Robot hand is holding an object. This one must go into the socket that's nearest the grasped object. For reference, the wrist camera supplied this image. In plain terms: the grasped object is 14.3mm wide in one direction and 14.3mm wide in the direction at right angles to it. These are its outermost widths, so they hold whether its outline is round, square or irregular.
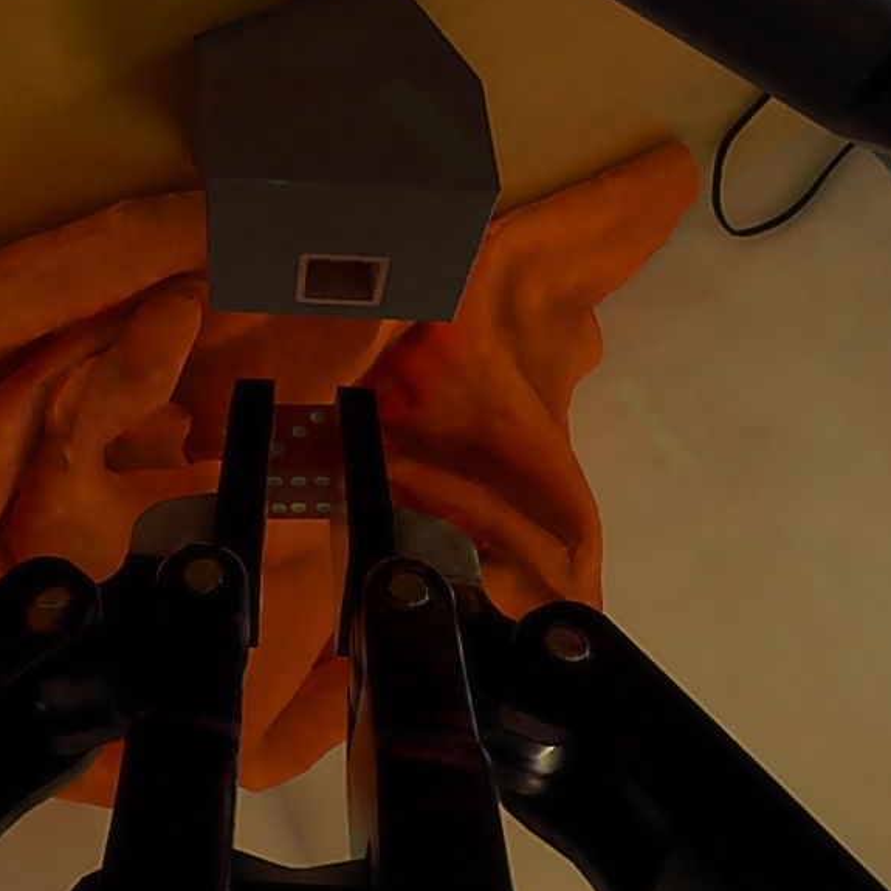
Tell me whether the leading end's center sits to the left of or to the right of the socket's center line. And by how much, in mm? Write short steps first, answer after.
Leading end at (300, 429), socket at (341, 280)
Gap along the axis ≈ 34.4 mm
Pushed straight in, it lands at (301, 272)
Its miss has a component of 39.8 px to the left
Scale that way ≈ 4.81 px/mm
Offset = 39.8 / 4.81 = 8.3 mm
Answer: Left, 8.3 mm
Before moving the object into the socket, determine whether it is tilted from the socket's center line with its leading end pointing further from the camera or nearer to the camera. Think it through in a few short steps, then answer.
Leading end at (300, 429)
10 mm back along its center line: (299, 474)
If it were straight, that would be at (299, 482)
The difference has a component of 5.9 px nearer to the camera
At about 2.23 px/mm, that's 5.9 / 2.23 = 2.6 mm
Its tail end leans asin(2.6 / 10) = 15° that way, so its leading end points further from the camera
Answer: Further
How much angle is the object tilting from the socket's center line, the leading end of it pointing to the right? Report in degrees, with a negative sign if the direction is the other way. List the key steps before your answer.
Leading end at (300, 429)
10 mm back along its center line: (299, 474)
If it were straight, that would be at (299, 482)
The difference has a component of 0.4 px to the right
At about 5.73 px/mm, that's 0.4 / 5.73 = 0.1 mm
Its tail end leans asin(0.1 / 10) = 1° that way, so its leading end points to the left
Answer: -1
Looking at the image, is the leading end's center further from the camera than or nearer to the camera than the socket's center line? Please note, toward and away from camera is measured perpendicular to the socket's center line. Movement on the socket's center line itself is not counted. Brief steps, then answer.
Leading end at (300, 429), socket at (341, 280)
Gap along the axis ≈ 34.4 mm
Pushed straight in, it lands at (301, 272)
Its miss has a component of 8.1 px nearer to the camera
Scale that way ≈ 2.69 px/mm
Offset = 8.1 / 2.69 = 3.0 mm
Answer: Nearer
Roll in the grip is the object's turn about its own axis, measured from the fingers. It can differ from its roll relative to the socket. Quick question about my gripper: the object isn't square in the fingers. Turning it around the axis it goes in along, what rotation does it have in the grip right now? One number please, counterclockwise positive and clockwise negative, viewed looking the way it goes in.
6°
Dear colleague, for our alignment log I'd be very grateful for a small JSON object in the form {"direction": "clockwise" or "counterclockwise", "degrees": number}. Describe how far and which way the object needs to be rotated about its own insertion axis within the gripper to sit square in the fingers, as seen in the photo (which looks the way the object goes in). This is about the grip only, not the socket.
{"direction": "clockwise", "degrees": 6}
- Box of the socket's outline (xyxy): [303, 258, 381, 301]
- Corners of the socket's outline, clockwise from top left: (307, 258), (381, 261), (372, 301), (303, 298)
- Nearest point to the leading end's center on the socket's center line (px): (345, 436)
